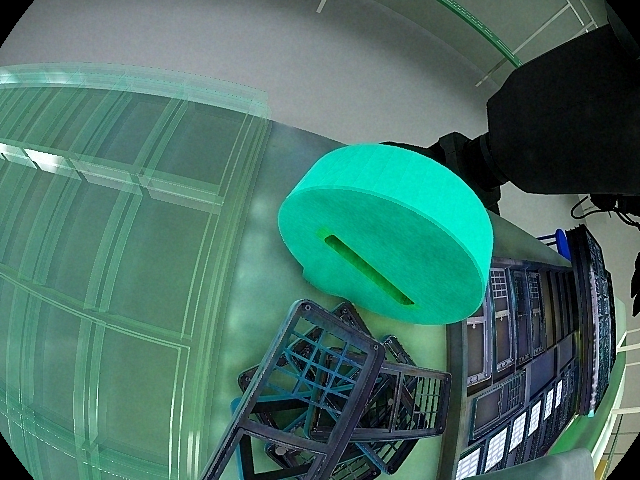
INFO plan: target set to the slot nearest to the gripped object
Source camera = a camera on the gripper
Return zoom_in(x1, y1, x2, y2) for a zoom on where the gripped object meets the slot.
zoom_in(150, 80, 530, 460)
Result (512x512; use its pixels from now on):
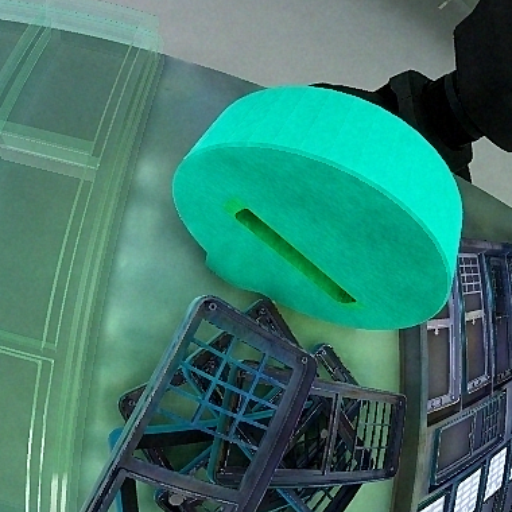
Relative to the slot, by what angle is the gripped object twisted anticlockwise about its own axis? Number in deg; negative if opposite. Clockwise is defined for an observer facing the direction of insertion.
-1
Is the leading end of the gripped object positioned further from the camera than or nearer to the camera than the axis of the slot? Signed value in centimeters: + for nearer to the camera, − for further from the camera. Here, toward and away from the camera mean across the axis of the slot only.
-0.5
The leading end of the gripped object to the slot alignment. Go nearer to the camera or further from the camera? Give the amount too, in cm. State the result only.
0.5 cm nearer
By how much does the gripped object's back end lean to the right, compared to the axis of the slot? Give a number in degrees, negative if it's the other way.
5
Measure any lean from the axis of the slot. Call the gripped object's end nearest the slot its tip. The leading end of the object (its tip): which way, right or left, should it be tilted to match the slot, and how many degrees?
Right, 5°
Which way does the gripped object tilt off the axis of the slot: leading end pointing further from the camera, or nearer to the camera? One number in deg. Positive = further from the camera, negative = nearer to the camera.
1
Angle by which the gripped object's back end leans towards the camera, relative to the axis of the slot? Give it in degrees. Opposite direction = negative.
1
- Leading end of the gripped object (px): [264, 328]
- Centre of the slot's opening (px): [299, 261]
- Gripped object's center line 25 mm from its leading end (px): [235, 394]
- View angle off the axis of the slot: 64 degrees
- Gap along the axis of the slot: 2.6 cm
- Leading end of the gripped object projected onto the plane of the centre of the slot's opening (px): [296, 266]
